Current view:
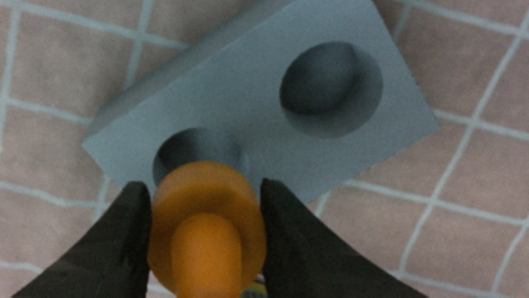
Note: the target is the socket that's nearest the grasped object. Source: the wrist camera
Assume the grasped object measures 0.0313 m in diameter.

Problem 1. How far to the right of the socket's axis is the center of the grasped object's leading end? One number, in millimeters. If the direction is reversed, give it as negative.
0.5
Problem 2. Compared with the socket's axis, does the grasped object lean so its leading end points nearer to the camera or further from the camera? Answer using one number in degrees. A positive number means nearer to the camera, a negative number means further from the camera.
-13
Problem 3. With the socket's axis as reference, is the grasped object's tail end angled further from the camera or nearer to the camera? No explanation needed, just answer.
Nearer
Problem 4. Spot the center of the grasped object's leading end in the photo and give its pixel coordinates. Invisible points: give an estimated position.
[204, 213]
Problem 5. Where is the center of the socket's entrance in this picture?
[200, 171]
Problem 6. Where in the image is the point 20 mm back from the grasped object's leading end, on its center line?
[206, 247]
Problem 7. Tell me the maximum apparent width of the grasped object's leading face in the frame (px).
109 px
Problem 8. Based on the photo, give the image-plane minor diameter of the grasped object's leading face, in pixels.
105 px
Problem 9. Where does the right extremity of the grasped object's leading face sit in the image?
[259, 211]
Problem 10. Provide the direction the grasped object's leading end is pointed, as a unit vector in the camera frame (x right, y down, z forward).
[0.00, -0.08, 1.00]
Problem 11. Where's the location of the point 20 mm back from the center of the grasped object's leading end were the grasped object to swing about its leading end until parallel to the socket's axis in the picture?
[207, 265]
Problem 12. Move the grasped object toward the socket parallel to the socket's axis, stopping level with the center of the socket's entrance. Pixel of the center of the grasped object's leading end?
[202, 173]
